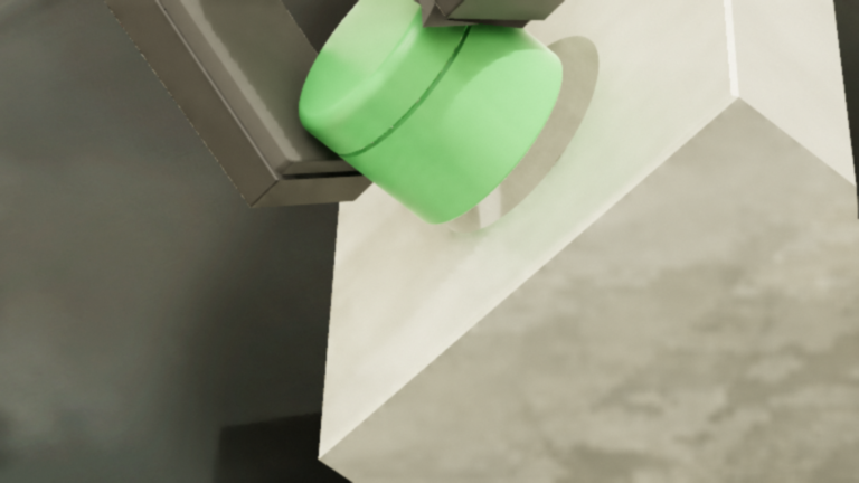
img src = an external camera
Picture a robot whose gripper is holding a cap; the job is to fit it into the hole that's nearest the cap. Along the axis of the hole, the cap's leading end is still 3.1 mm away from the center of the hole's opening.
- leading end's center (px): [490, 139]
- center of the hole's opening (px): [518, 133]
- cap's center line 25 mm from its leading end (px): [366, 39]
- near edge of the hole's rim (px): [557, 161]
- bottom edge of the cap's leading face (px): [424, 222]
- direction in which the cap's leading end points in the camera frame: [0.74, 0.58, 0.35]
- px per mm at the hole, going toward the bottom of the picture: 6.6
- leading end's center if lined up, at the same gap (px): [503, 122]
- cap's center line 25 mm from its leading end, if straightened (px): [364, 46]
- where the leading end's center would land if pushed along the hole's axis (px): [506, 150]

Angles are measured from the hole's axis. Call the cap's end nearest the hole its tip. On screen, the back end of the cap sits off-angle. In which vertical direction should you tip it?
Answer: Down

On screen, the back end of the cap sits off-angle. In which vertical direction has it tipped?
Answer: Up

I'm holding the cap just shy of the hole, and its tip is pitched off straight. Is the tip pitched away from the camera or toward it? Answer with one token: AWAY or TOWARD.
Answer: TOWARD
